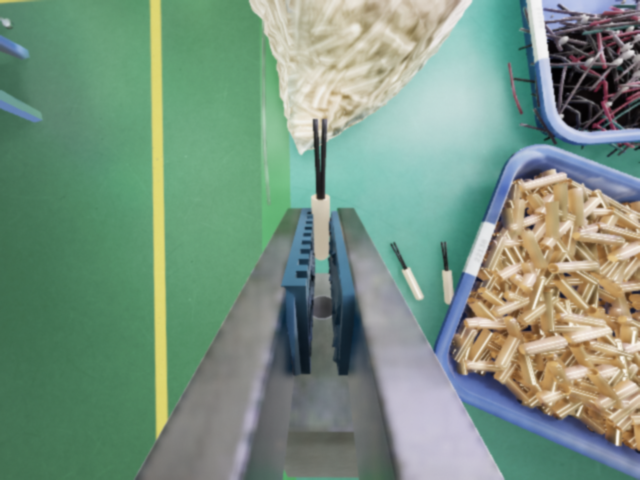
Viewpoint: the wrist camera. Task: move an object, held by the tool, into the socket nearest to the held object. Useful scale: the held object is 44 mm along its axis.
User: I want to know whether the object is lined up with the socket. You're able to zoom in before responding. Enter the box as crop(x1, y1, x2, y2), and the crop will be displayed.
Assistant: crop(240, 130, 430, 320)
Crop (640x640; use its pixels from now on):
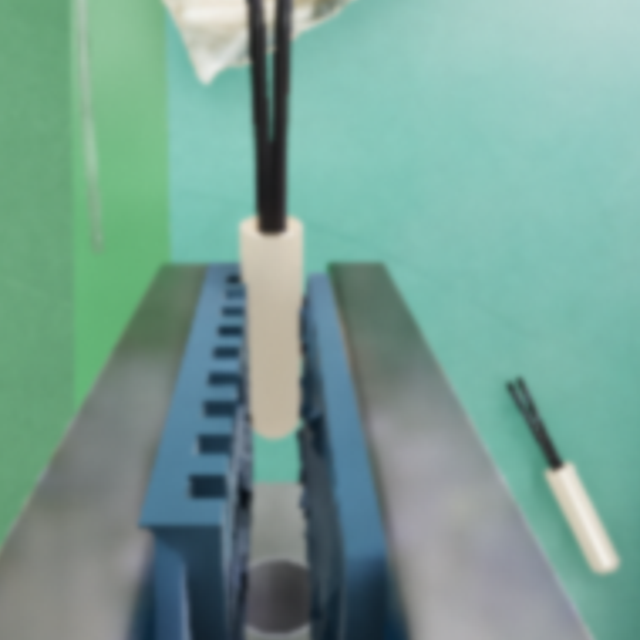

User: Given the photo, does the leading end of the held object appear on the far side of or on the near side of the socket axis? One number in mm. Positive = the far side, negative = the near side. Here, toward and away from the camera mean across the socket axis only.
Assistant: 2.9

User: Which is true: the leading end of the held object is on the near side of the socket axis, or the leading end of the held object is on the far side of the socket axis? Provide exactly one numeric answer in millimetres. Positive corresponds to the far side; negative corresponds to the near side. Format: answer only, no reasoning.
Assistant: 2.9

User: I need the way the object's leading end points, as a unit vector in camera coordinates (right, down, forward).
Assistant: [0.01, 0.85, 0.53]

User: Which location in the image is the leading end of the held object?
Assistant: [273, 428]

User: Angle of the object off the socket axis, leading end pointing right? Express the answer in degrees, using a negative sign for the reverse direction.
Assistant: -1

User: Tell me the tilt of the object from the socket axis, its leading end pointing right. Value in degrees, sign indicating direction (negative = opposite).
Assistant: -1

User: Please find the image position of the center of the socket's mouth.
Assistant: [277, 595]

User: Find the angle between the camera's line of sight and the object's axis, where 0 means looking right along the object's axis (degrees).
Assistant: 53°

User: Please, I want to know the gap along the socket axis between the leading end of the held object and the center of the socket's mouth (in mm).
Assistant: 23.2 mm

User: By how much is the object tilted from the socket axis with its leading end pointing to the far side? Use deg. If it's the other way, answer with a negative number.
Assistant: 1

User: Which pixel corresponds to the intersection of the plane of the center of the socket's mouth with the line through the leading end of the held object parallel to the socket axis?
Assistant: [278, 577]

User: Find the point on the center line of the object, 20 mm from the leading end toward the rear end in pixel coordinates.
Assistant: [271, 256]

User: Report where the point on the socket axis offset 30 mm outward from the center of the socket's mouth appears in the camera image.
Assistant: [269, 390]
